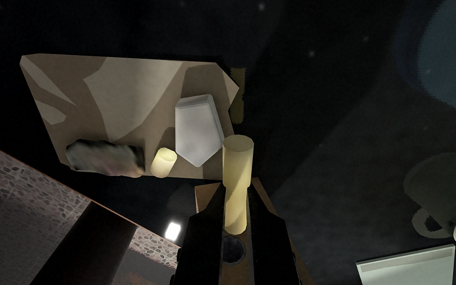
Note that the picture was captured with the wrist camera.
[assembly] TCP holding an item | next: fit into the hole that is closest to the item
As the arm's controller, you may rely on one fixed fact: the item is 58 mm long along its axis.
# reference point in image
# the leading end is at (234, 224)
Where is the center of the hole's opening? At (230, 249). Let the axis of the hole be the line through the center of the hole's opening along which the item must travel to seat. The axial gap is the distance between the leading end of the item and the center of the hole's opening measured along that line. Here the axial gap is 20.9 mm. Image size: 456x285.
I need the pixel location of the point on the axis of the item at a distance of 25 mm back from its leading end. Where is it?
(236, 194)

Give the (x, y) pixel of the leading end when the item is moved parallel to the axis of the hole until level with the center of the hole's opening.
(233, 245)

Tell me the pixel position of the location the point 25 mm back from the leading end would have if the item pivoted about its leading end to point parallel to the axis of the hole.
(236, 193)

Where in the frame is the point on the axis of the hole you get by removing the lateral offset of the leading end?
(231, 228)

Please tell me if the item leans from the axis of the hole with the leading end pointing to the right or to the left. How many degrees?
Right, 1°

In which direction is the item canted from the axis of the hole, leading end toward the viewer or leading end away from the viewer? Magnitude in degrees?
Away, 2°

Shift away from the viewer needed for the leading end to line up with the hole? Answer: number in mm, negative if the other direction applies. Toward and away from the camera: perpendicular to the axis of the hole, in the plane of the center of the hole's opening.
-3

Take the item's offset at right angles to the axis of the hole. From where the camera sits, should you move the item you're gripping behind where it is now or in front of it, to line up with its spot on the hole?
In front
